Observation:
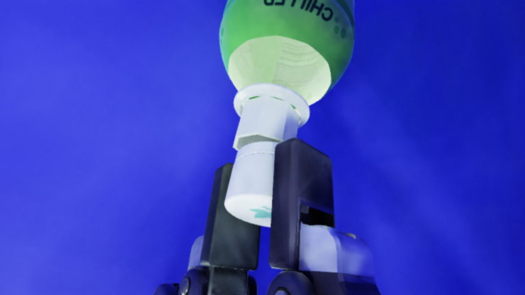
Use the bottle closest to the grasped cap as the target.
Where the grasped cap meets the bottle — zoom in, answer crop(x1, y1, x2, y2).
crop(190, 120, 360, 290)
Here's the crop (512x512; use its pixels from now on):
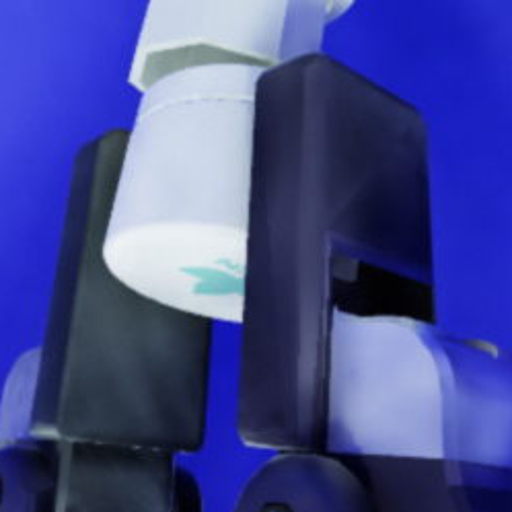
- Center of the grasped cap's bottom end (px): (254, 129)
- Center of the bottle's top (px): (218, 88)
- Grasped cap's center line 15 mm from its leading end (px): (236, 237)
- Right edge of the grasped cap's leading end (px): (368, 150)
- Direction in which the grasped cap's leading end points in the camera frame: [0.17, -0.82, 0.54]
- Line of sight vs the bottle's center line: 62 degrees
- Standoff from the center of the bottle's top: 4.1 mm
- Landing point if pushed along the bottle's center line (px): (259, 101)
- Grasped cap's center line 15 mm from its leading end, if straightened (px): (233, 240)

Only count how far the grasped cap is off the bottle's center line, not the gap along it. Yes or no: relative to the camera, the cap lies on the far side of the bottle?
Yes

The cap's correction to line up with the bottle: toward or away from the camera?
Toward

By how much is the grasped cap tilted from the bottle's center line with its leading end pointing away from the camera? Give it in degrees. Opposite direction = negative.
5

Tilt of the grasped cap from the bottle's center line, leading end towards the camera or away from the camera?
Away
